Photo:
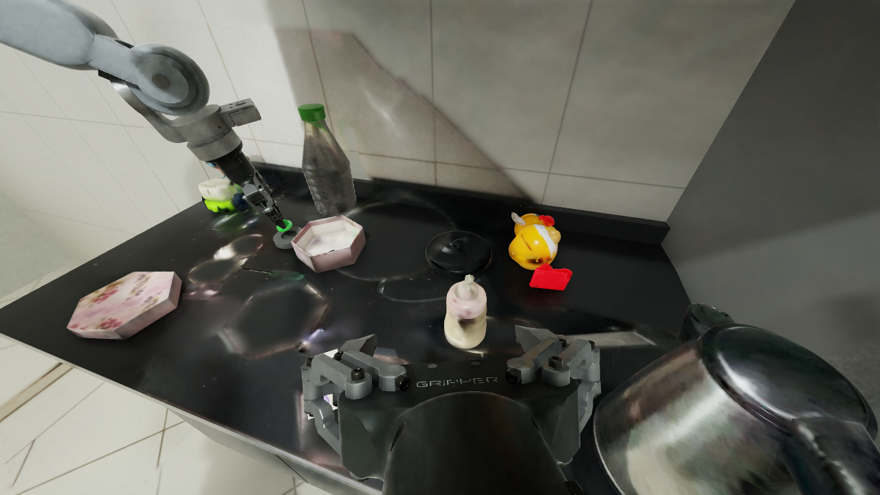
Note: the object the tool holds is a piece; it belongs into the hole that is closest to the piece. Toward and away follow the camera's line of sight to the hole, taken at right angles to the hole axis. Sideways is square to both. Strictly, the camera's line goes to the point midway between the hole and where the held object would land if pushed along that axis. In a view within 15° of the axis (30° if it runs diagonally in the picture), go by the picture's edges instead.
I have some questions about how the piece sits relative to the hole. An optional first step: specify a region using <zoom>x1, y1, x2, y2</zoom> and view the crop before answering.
<zoom>230, 190, 330, 290</zoom>
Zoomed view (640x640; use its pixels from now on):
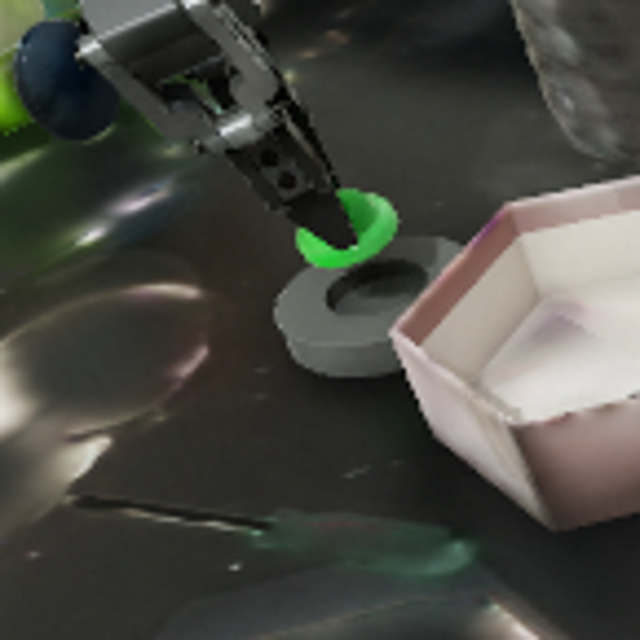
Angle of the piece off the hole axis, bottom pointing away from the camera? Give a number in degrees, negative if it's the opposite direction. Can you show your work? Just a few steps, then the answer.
If it were straight, the piece would be seen about 60° from end-on
It's seen about 57° from end-on
Its tail end leans 60 - 57 = 3° toward the camera, so its bottom points away from the camera
=> 3
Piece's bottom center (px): x=352, y=237
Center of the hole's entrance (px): x=376, y=287
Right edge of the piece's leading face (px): x=397, y=216
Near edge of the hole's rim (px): x=386, y=311
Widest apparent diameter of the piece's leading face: 100 px
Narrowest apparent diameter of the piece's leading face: 52 px
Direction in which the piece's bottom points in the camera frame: [0.11, 0.67, 0.73]
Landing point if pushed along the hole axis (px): x=374, y=287
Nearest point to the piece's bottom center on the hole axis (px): x=354, y=237
